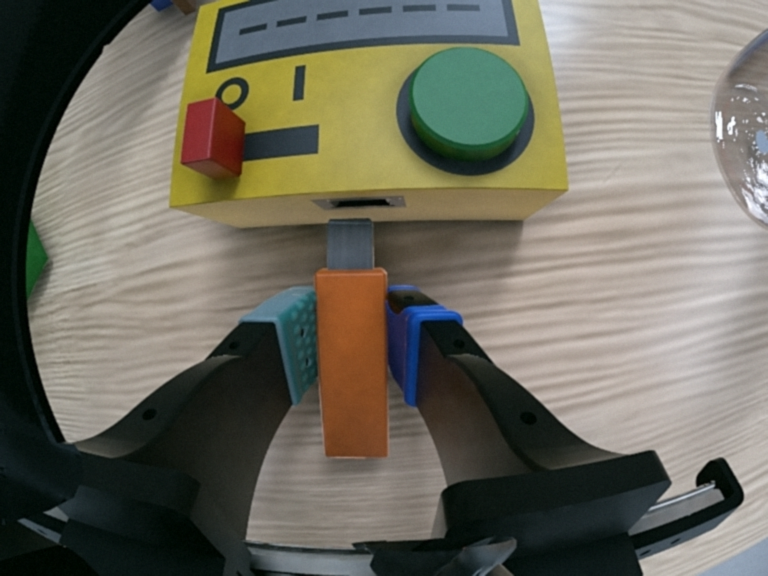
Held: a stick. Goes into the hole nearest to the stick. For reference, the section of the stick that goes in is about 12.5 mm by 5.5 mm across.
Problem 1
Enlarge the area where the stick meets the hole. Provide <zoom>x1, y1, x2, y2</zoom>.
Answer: <zoom>200, 150, 440, 390</zoom>
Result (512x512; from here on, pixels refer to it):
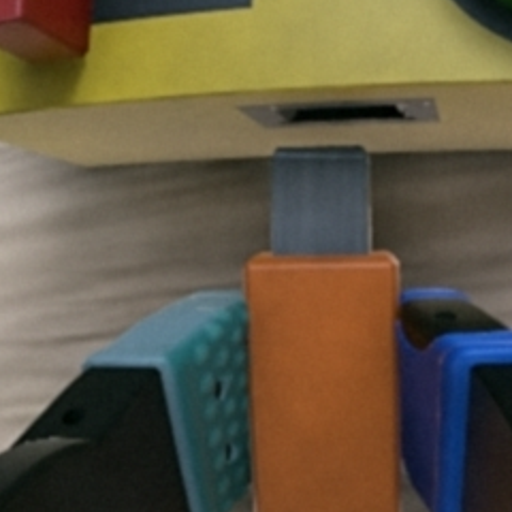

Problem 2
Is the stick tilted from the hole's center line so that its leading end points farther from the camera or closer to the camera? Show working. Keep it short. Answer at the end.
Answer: If it were straight, the stick would be seen about 80° from end-on
It's seen about 88° from end-on
Its tail end leans 88 - 80 = 8° farther from the camera, so its leading end points closer to the camera
So: Closer

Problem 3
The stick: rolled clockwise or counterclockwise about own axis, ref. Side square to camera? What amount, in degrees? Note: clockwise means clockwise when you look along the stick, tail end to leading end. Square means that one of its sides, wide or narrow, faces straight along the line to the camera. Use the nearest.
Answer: 6° counterclockwise

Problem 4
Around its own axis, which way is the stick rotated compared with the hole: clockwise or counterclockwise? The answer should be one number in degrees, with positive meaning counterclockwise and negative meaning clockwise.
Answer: -6

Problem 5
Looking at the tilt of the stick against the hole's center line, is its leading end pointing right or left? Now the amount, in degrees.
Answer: 1° left
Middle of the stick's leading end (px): (320, 146)
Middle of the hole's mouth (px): (342, 113)
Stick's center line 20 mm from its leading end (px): (323, 299)
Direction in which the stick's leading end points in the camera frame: [-0.01, -0.99, -0.14]
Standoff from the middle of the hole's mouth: 3.6 mm
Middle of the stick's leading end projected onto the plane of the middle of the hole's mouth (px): (320, 119)
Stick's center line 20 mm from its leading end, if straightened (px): (321, 300)
